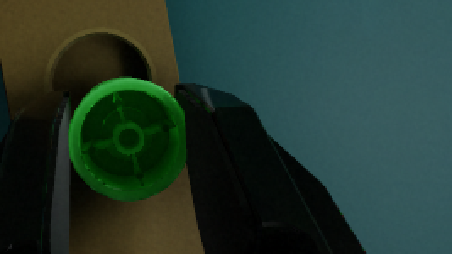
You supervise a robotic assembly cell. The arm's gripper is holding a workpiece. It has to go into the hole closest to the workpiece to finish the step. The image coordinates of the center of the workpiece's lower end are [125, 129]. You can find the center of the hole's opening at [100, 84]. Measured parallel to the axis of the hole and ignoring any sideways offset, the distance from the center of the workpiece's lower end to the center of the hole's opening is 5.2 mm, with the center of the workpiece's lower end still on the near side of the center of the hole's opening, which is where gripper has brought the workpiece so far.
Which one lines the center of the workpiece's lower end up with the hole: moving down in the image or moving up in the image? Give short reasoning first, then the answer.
Leading end at [125, 129], hole at [100, 84]
Gap along the axis ≈ 5.2 mm
Pushed straight in, it lands at [124, 127]
Its miss has a component of 43.2 px down in the image
Scale that way ≈ 3.82 px/mm
Offset = 43.2 / 3.82 = 11.3 mm
Answer: Up
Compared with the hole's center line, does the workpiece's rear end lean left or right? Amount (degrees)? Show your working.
Leading end at [125, 129]
10 mm back along its center line: [127, 135]
If it were straight, that would be at [127, 135]
The difference has a component of 0.3 px right
At about 4.38 px/mm, that's 0.3 / 4.38 = 0.1 mm
Its rear end leans asin(0.1 / 10) = 1° that way, so its leading end points left
Answer: 1 degree right
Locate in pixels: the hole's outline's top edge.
[100, 32]
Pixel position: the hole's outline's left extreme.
[48, 84]
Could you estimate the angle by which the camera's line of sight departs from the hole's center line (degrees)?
2
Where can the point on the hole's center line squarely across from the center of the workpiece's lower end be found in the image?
[100, 84]
